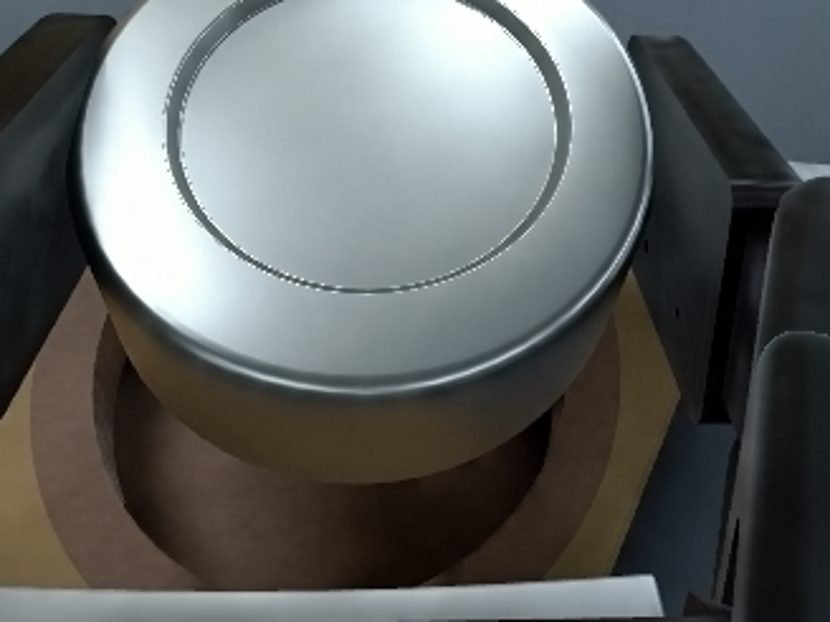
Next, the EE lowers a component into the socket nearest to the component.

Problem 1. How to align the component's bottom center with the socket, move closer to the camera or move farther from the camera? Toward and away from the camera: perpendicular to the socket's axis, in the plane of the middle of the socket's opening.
closer

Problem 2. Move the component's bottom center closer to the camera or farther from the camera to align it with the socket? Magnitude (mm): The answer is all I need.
4.3 mm closer

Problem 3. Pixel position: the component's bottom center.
(371, 221)

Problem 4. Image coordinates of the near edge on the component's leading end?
(378, 486)

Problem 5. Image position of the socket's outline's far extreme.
(337, 151)

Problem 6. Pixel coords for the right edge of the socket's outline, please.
(564, 329)

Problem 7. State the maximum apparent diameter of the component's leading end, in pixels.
512

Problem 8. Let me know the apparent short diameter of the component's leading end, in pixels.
453

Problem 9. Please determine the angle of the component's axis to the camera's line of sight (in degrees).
30

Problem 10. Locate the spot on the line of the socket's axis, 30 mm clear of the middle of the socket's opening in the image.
(332, 220)

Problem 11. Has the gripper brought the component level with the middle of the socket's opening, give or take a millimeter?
no

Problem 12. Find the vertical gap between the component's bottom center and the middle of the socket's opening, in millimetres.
22.1

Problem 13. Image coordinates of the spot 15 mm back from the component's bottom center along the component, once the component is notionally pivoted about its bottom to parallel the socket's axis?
(372, 145)

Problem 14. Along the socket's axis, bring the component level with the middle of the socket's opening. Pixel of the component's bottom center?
(370, 310)
